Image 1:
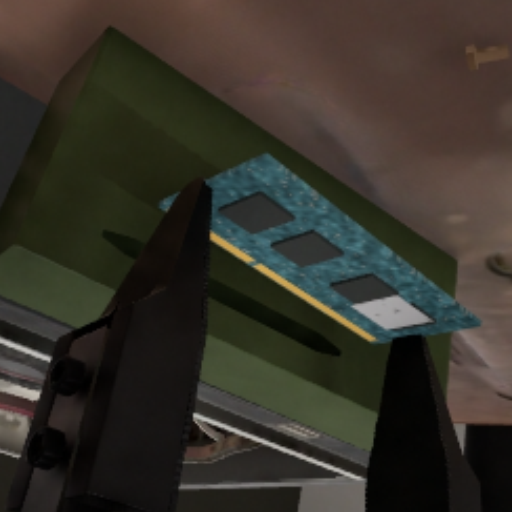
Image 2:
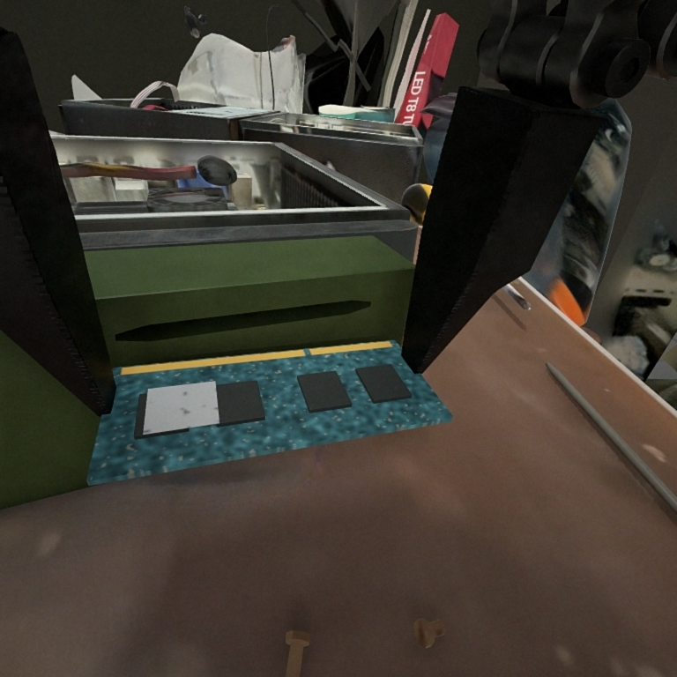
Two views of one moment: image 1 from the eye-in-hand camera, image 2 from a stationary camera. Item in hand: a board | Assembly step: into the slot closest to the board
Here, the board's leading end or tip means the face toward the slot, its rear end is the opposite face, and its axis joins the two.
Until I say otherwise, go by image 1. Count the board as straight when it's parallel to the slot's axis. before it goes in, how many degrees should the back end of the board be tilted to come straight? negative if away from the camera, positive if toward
+5°
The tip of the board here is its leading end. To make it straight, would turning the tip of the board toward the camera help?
No
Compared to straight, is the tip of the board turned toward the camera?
Yes
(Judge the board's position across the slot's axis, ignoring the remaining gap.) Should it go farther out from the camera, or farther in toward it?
Farther in toward the camera, 2 mm.
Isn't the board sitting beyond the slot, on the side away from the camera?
Yes
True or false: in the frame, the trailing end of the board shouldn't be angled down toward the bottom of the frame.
True
